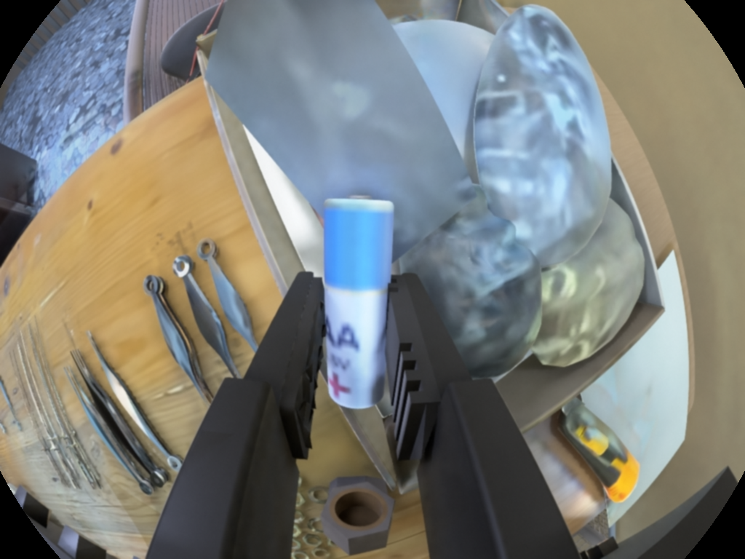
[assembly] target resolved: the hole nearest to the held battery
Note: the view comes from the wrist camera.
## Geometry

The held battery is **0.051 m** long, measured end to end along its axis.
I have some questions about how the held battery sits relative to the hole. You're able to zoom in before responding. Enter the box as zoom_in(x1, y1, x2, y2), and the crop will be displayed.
zoom_in(230, 100, 670, 540)
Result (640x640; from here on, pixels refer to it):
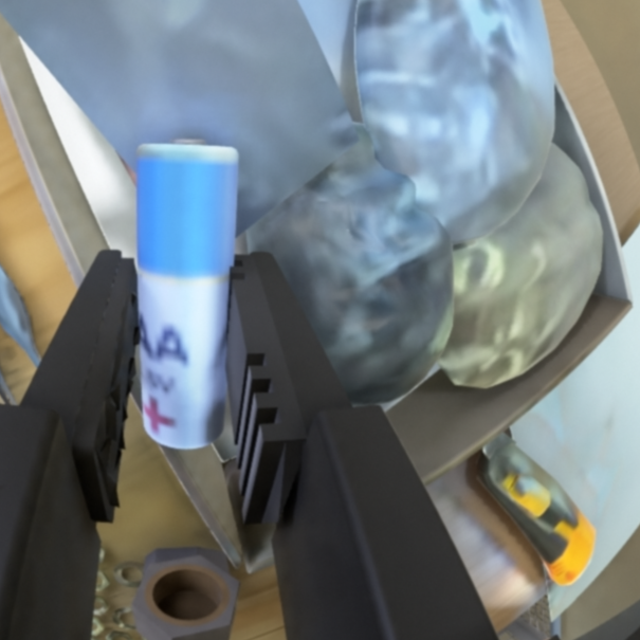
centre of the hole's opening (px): [187, 593]
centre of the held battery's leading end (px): [183, 427]
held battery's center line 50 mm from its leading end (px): [188, 146]
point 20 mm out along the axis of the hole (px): [186, 551]
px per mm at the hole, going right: 3.9
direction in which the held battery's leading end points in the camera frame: [-0.03, 0.96, 0.28]
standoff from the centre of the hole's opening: 56 mm
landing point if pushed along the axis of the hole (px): [185, 587]
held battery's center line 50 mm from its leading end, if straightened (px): [186, 146]
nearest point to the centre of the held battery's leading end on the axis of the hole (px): [185, 434]
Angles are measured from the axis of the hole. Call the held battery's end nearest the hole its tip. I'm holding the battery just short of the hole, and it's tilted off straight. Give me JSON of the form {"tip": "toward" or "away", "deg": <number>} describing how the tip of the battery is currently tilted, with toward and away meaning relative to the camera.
{"tip": "away", "deg": 3}
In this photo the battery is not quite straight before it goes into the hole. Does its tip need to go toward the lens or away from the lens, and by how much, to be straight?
Toward the lens, 3°
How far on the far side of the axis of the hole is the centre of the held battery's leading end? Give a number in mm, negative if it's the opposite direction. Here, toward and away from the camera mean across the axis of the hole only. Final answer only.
2
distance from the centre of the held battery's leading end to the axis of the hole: 2 mm
